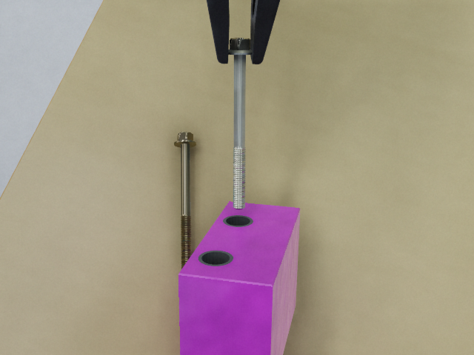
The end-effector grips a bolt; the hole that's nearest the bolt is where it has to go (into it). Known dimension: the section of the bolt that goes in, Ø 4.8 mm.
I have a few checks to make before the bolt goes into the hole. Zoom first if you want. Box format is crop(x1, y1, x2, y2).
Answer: crop(160, 120, 280, 240)
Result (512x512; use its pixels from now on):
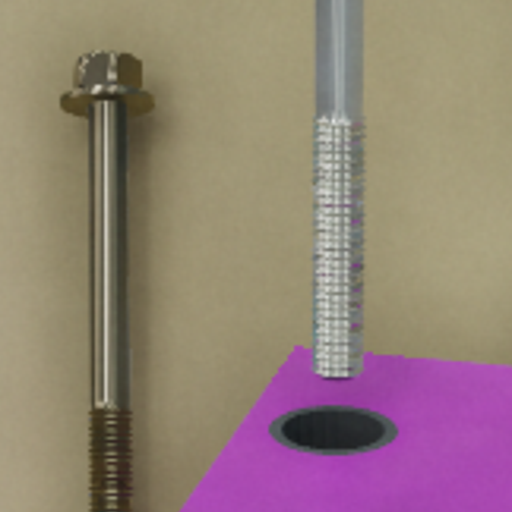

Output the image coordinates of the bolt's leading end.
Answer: (337, 375)

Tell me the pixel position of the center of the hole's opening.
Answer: (333, 429)

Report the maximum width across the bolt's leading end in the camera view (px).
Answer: 53 px

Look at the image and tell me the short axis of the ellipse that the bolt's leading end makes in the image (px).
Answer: 18 px

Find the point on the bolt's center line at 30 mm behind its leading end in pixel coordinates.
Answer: (339, 52)

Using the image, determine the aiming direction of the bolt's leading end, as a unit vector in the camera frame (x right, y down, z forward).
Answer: [0.00, 0.96, 0.30]

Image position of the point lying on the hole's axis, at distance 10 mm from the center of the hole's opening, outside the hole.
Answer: (334, 325)

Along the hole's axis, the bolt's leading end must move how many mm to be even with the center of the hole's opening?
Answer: 4 mm

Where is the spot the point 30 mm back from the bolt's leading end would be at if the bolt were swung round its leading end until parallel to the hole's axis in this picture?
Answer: (341, 54)

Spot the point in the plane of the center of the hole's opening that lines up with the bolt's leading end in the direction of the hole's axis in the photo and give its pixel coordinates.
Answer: (337, 414)

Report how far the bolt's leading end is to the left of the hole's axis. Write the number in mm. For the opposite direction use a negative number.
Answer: 0

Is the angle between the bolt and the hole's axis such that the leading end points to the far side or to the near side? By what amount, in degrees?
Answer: near side, 1°

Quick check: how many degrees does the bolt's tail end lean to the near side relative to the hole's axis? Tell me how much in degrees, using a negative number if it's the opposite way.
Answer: -1

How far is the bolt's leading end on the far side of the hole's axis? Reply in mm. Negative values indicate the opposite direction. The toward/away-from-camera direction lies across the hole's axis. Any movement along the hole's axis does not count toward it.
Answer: +4

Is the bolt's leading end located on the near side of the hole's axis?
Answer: no
